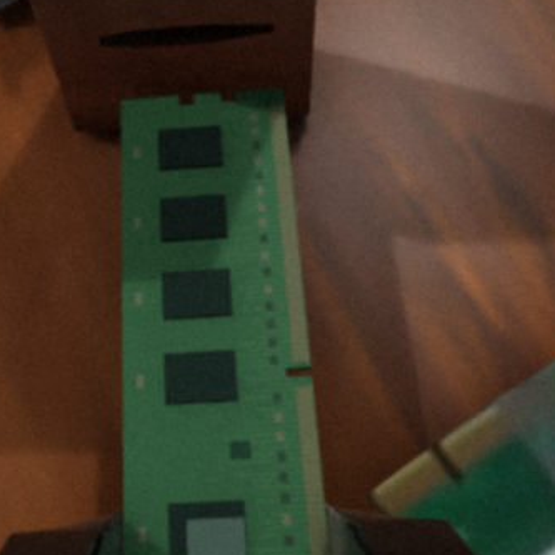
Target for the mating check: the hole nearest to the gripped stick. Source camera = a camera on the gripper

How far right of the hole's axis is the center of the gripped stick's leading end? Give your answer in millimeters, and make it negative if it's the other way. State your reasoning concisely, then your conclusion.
Leading end at (201, 95), hole at (185, 35)
Gap along the axis ≈ 12.1 mm
Pushed straight in, it lands at (199, 41)
Its miss has a component of 13.0 px right
Scale that way ≈ 5.28 px/mm
Offset = 13.0 / 5.28 = 2.5 mm
Final answer: 2.5

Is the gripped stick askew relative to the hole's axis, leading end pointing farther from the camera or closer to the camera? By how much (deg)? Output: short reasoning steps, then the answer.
Leading end at (201, 95)
50 mm back along its center line: (211, 348)
If it were straight, that would be at (213, 354)
The difference has a component of 5.3 px closer to the camera
At about 1.94 px/mm, that's 5.3 / 1.94 = 2.7 mm
Its tail end leans asin(2.7 / 50) = 3° that way, so its leading end points farther from the camera
Final answer: Farther, 3°

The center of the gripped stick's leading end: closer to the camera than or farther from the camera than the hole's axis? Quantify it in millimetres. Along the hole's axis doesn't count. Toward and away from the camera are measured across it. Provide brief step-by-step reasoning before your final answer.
Leading end at (201, 95), hole at (185, 35)
Gap along the axis ≈ 12.1 mm
Pushed straight in, it lands at (199, 41)
Its miss has a component of 6.4 px farther from the camera
Scale that way ≈ 3.09 px/mm
Offset = 6.4 / 3.09 = 2.1 mm
Final answer: Farther, 2.1 mm

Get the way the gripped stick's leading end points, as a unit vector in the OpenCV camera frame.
[-0.01, -0.87, 0.49]
